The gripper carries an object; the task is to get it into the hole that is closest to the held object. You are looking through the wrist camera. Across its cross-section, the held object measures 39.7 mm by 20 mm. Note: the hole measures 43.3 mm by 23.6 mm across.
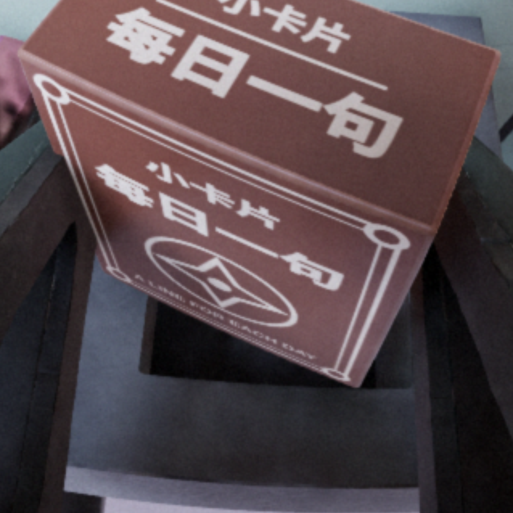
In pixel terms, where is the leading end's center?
(256,275)
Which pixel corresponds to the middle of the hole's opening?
(279,318)
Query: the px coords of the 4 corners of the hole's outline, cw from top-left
(154,242), (407,259), (412,388), (138,373)
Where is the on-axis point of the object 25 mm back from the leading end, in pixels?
(257,201)
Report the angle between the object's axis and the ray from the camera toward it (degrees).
21
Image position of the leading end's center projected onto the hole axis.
(293,277)
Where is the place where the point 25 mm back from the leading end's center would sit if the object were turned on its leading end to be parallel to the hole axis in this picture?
(272,199)
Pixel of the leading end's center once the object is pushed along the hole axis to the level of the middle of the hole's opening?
(247,316)
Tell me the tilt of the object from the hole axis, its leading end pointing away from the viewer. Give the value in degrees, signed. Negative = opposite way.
2
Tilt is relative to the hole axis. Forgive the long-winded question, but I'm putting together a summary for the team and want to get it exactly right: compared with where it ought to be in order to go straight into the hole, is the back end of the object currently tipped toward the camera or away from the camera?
Toward
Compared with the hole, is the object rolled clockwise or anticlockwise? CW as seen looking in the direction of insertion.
Clockwise
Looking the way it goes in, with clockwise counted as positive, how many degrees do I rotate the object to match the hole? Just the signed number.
-23
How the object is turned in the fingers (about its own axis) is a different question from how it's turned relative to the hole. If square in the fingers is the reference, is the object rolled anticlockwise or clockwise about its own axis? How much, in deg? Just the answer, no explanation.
24° clockwise
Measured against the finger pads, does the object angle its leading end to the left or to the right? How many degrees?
0°
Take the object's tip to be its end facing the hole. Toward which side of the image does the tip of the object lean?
Right
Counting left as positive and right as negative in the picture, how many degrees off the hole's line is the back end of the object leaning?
4°
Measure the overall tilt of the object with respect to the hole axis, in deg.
4
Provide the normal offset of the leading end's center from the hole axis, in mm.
5.2
